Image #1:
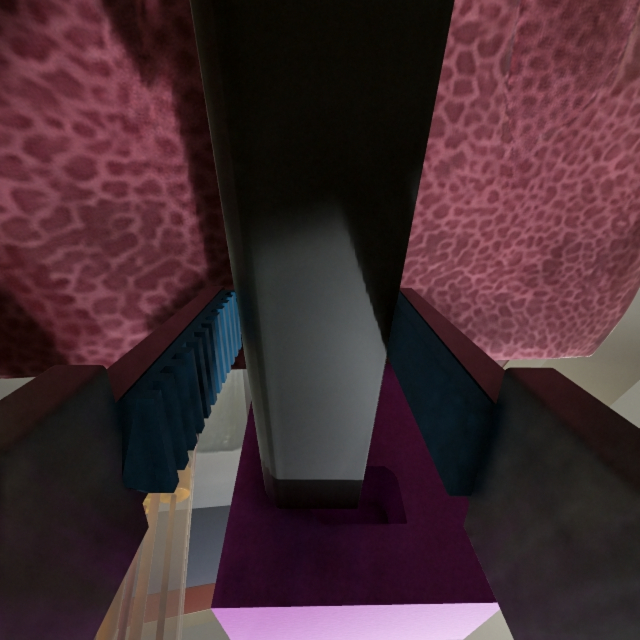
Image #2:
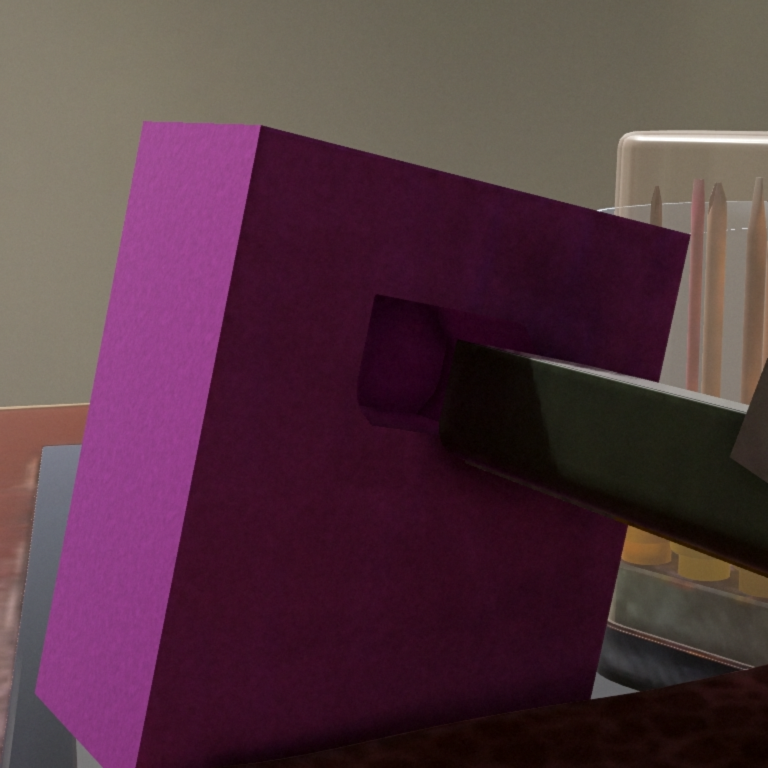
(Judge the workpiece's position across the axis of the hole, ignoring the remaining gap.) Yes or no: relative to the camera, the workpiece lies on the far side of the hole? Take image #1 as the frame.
Yes
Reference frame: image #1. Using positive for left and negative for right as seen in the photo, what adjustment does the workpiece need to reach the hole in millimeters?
-19.3 mm
